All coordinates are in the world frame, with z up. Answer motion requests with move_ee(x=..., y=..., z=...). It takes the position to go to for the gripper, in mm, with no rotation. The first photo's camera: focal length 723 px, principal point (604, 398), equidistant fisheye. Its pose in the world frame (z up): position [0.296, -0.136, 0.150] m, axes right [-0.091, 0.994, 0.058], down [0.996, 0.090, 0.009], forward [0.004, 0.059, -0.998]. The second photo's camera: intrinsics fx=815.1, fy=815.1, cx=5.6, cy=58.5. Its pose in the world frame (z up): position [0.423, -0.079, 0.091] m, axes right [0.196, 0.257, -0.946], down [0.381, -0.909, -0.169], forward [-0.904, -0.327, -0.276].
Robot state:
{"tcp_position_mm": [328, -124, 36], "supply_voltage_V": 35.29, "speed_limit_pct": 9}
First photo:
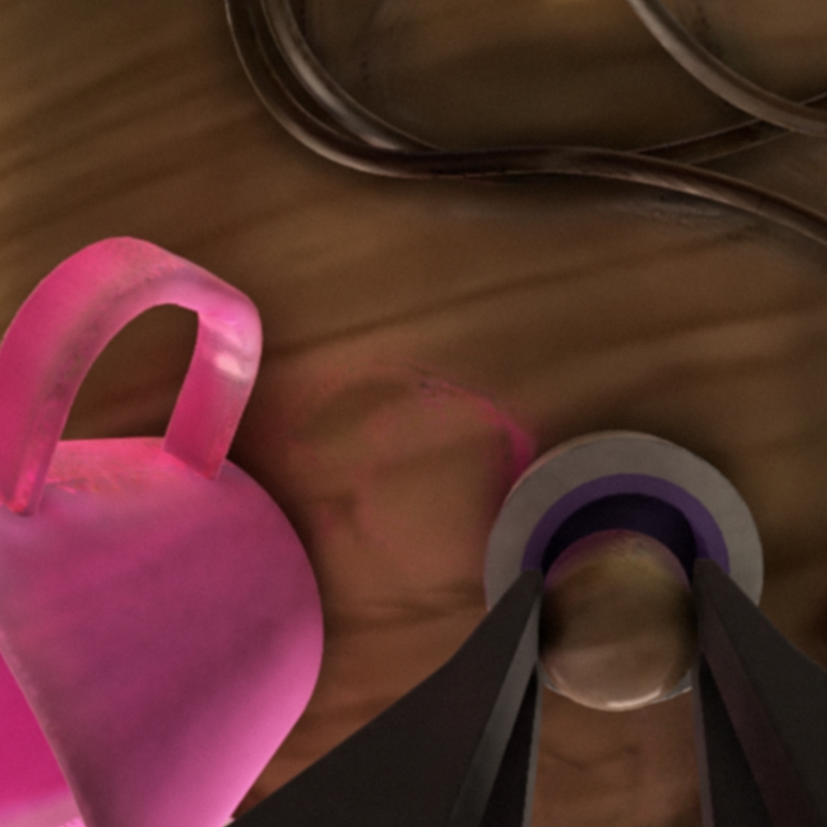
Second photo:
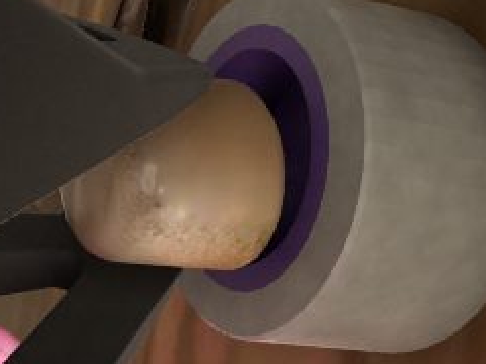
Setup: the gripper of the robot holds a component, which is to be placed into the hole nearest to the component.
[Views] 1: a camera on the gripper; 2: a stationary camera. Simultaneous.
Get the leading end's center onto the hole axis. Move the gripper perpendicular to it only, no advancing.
move_ee(x=325, y=-122, z=36)
